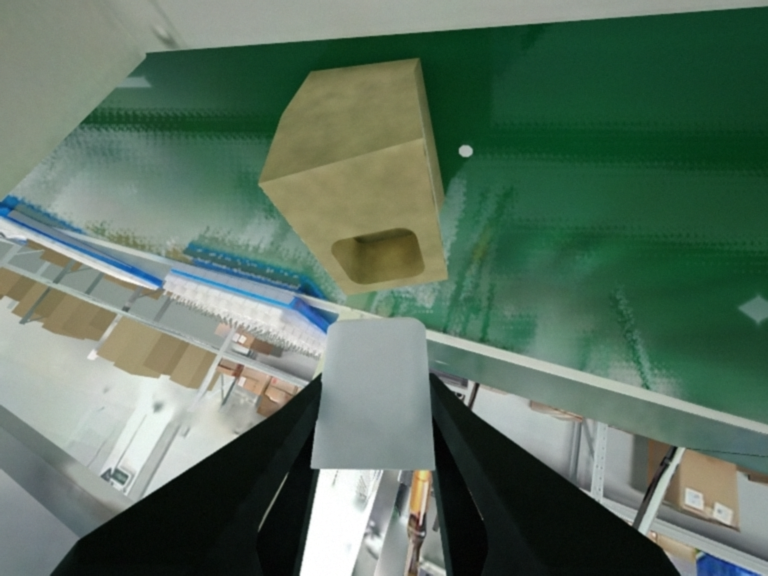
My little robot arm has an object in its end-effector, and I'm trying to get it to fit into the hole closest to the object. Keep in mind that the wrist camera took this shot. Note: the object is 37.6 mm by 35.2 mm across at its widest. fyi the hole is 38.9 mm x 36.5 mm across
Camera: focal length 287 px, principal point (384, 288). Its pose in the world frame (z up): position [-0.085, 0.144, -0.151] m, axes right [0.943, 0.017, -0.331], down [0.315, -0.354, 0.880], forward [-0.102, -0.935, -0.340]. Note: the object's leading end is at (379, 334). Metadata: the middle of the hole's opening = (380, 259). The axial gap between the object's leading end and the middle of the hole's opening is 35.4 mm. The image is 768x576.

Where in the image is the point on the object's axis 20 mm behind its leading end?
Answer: (378, 383)

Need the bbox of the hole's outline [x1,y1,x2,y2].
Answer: [331, 228, 424, 284]

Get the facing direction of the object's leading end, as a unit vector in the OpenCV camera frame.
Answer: [0.01, -0.85, 0.52]

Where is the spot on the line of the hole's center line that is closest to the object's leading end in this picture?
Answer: (380, 329)

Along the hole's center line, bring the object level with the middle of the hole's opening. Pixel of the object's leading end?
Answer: (379, 266)

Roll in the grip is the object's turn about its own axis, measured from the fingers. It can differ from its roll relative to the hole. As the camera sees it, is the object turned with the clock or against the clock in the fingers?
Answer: against

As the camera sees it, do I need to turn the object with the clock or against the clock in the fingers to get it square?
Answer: with

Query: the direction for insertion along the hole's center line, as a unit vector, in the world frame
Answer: [-0.33, -0.20, -0.92]

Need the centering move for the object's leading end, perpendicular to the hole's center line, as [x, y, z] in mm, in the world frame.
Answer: [-0.1, 4.9, -1.0]

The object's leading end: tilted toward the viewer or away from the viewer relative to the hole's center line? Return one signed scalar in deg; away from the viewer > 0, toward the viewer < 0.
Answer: -1

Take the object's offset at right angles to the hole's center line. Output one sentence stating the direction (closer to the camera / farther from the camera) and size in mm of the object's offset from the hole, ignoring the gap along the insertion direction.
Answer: The object is 5.0 mm farther from the camera.

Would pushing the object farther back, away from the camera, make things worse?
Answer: Yes

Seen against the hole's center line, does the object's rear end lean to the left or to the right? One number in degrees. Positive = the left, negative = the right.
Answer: 1

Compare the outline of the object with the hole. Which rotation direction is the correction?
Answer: Counterclockwise

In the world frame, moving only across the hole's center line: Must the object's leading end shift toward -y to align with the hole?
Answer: No

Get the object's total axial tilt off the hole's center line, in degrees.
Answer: 1
